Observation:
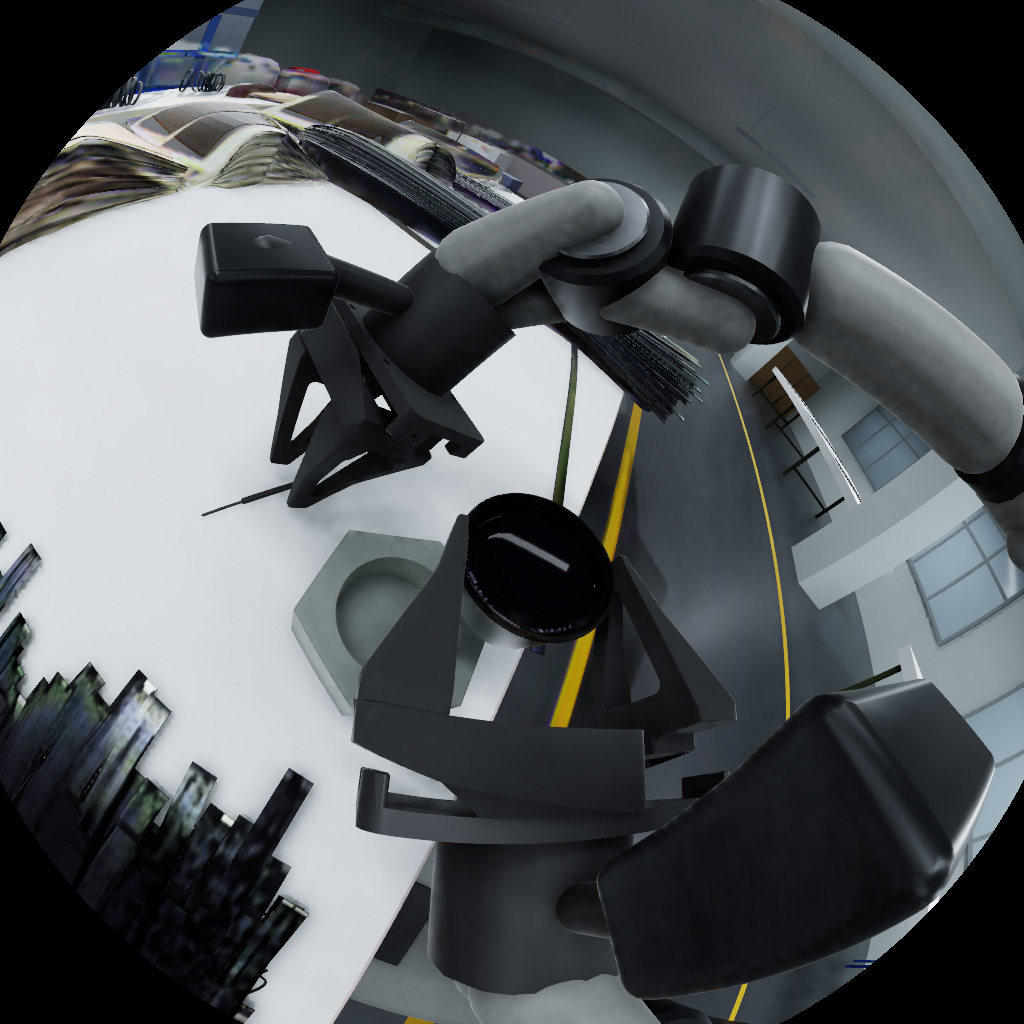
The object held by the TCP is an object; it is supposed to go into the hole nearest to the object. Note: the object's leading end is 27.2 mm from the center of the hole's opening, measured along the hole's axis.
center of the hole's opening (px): (400, 617)
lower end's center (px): (505, 604)
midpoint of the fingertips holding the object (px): (542, 544)
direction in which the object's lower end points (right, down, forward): [-0.36, 0.61, 0.71]
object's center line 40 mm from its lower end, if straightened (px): (557, 569)
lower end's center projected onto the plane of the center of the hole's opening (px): (478, 622)
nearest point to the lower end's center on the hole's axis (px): (419, 597)
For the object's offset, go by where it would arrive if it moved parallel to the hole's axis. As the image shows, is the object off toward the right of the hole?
Yes
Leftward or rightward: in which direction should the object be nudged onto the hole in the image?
Leftward
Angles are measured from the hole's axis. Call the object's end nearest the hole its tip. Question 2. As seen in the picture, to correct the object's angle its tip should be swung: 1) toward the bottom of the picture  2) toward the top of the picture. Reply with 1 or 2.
2
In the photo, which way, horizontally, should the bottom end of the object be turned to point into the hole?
Left
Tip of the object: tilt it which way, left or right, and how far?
10° to the left
